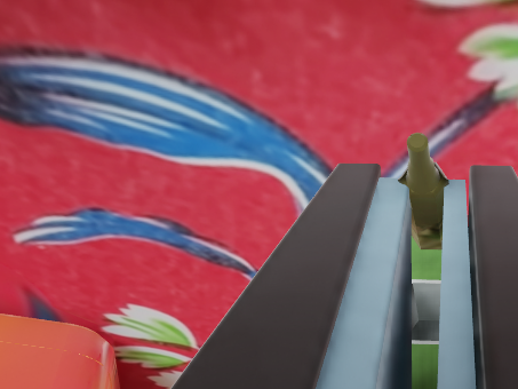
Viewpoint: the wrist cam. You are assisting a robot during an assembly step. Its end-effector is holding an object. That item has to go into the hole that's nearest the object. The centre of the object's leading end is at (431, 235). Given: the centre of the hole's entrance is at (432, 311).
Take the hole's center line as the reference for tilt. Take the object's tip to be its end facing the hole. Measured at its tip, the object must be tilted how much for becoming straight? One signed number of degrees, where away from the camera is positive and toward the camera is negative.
-8°

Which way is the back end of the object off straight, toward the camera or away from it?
Toward the camera, by 8°.

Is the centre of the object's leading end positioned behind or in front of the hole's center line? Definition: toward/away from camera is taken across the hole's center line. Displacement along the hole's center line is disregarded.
Behind

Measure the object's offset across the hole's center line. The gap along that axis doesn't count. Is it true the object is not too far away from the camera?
No

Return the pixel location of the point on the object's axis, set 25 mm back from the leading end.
(417, 140)

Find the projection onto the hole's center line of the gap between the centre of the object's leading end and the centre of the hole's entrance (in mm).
14.9 mm

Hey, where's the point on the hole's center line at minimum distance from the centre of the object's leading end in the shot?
(427, 265)

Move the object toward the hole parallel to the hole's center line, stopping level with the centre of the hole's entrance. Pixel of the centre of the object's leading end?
(436, 284)

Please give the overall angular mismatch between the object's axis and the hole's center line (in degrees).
8°
